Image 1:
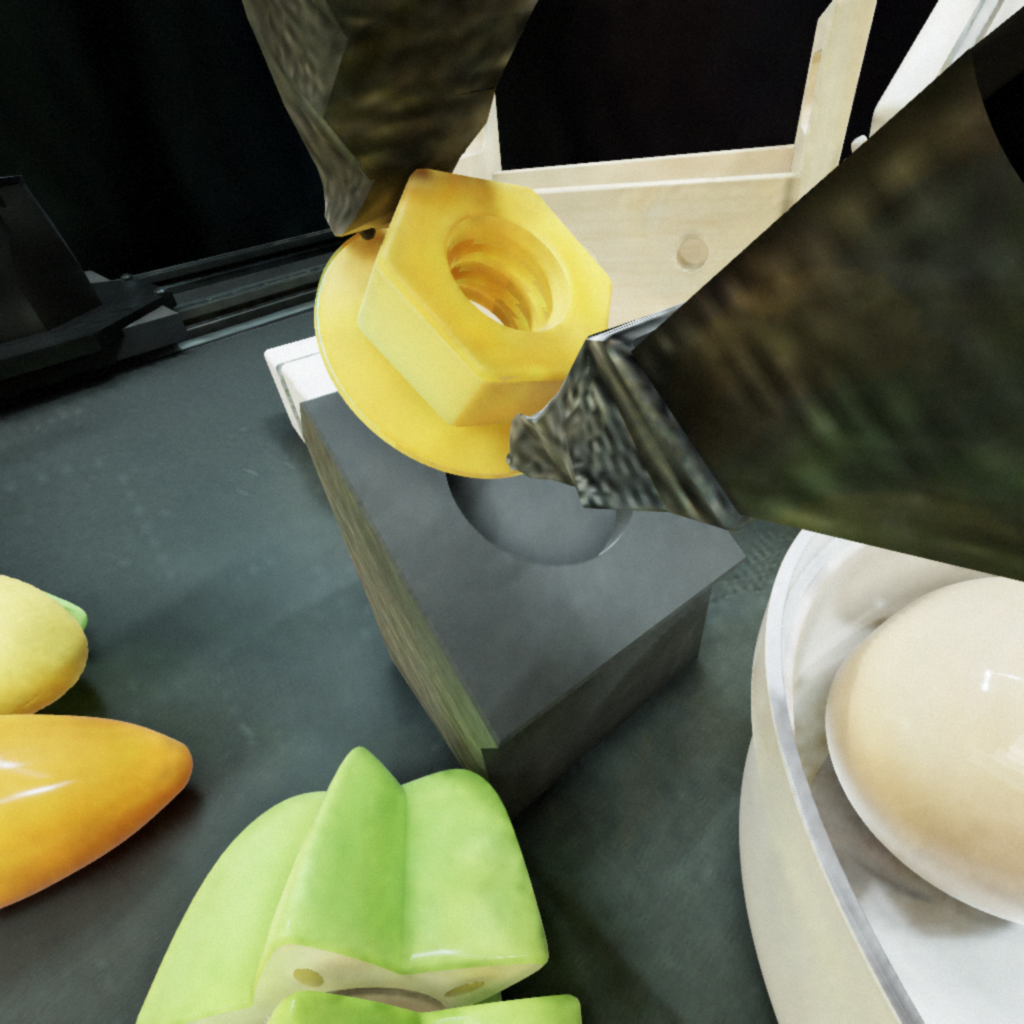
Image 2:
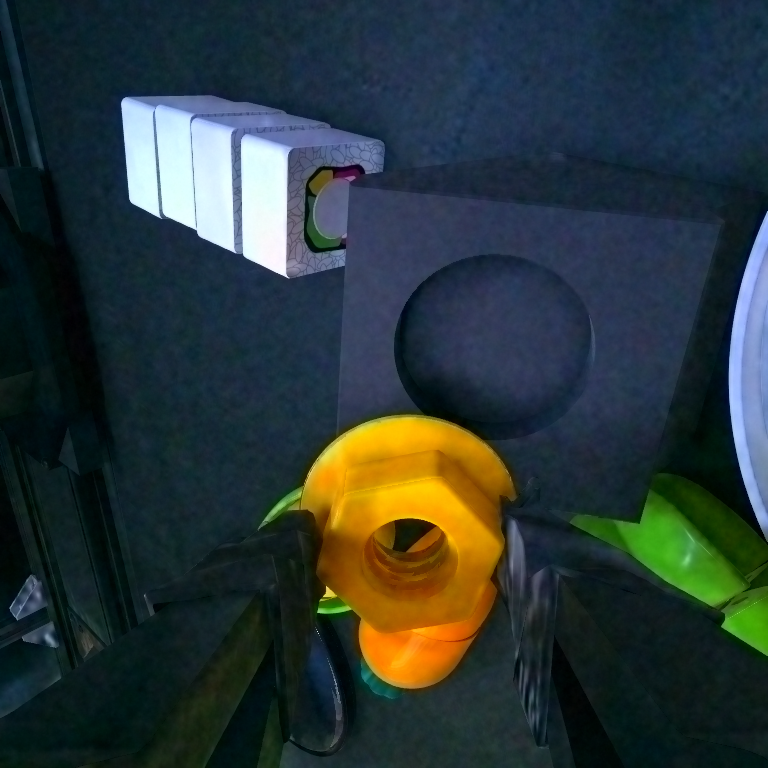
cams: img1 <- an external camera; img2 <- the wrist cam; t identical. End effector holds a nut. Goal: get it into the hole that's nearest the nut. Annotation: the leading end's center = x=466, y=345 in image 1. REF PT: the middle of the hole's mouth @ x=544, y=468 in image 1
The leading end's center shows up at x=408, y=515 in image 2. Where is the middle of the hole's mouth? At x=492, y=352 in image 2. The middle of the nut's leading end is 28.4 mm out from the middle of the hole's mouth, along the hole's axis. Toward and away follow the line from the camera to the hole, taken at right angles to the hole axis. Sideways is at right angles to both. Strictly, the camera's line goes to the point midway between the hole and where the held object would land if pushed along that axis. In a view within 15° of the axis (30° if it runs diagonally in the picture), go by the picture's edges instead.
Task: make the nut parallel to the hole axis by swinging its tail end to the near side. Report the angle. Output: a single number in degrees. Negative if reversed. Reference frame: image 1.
0
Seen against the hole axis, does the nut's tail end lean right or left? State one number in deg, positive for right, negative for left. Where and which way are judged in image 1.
10
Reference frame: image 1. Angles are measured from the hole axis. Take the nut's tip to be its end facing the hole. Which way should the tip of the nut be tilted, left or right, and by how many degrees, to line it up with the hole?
Right, 10 degrees
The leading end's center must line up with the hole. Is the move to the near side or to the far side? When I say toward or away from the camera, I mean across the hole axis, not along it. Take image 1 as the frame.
Far side
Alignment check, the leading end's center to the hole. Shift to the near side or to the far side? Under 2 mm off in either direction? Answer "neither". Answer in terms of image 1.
Far side
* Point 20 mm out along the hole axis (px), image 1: x=592, y=404
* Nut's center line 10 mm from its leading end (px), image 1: x=501, y=289
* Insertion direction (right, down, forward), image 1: [-0.29, 0.40, 0.87]
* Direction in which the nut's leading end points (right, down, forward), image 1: [-0.44, 0.31, 0.84]
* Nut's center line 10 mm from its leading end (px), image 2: x=409, y=550
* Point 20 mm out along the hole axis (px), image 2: x=488, y=399
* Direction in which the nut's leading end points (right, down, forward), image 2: [0.02, -0.33, 0.94]
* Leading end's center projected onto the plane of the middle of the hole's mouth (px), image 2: x=427, y=431
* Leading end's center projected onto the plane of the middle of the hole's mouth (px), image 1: x=429, y=460
